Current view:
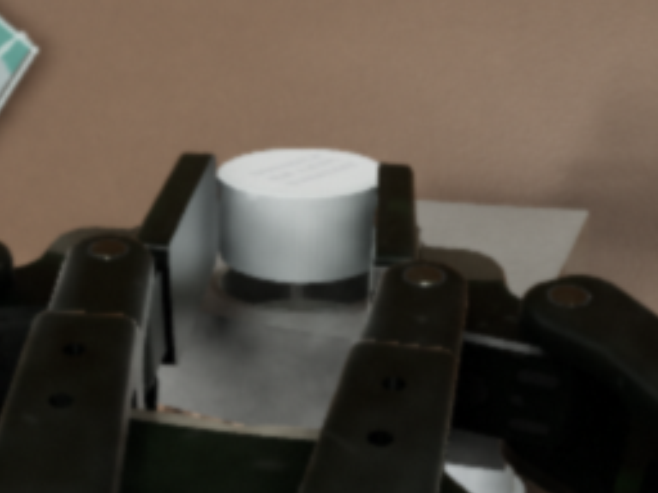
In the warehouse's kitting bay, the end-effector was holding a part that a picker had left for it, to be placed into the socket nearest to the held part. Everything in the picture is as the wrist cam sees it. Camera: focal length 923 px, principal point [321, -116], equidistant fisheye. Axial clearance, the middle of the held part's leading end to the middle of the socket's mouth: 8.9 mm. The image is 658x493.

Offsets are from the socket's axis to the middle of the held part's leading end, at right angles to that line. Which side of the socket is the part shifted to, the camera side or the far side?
The camera side, 8 mm.
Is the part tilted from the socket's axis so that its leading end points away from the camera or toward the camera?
Away
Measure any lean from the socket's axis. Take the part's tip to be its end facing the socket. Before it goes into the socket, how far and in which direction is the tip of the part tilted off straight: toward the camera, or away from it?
3.6° away from the camera
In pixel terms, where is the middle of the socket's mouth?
[300, 281]
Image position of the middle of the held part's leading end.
[302, 251]
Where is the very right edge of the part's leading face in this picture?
[385, 250]
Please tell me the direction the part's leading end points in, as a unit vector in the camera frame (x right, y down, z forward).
[0.00, 1.00, -0.03]
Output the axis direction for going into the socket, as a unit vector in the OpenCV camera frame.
[0.00, 1.00, -0.09]
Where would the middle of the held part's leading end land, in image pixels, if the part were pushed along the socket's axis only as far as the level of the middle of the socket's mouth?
[302, 296]
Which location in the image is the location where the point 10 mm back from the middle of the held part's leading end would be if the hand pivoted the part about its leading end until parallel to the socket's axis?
[302, 198]
